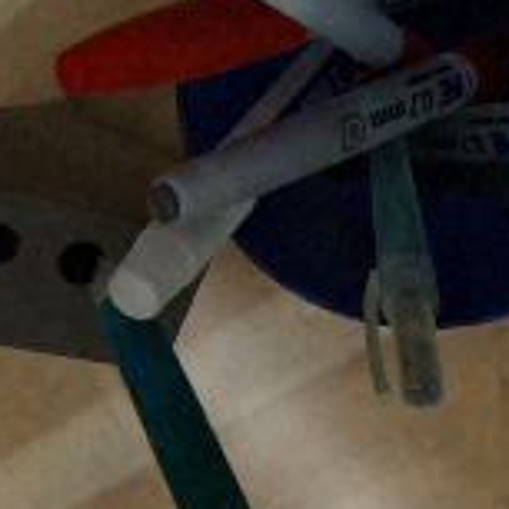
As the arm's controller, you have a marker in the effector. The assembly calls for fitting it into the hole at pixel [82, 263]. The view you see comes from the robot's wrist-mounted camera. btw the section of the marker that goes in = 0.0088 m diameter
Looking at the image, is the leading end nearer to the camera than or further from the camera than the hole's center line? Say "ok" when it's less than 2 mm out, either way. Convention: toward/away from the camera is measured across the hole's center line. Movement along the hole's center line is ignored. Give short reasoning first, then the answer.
Leading end at [99, 257], hole at [82, 263]
Gap along the axis ≈ 10.5 mm
Pushed straight in, it lands at [89, 234]
Its miss has a component of 24.4 px nearer to the camera
Scale that way ≈ 4.13 px/mm
Offset = 24.4 / 4.13 = 5.9 mm
Answer: nearer
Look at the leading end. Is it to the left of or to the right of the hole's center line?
right
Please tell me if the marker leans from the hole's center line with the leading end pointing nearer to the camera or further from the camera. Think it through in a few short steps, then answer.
If it were straight, the marker would be seen about 31° from end-on
It's seen about 45° from end-on
Its rear end leans 45 - 31 = 14° further from the camera, so its leading end points nearer to the camera
Answer: nearer
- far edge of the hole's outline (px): [90, 282]
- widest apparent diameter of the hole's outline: 49 px
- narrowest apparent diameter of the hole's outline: 42 px
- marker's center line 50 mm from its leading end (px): [187, 451]
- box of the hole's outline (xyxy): [58, 241, 105, 284]
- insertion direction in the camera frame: [-0.28, -0.59, 0.76]
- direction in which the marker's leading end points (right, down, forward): [-0.35, -0.74, 0.58]
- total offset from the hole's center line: 7.0 mm
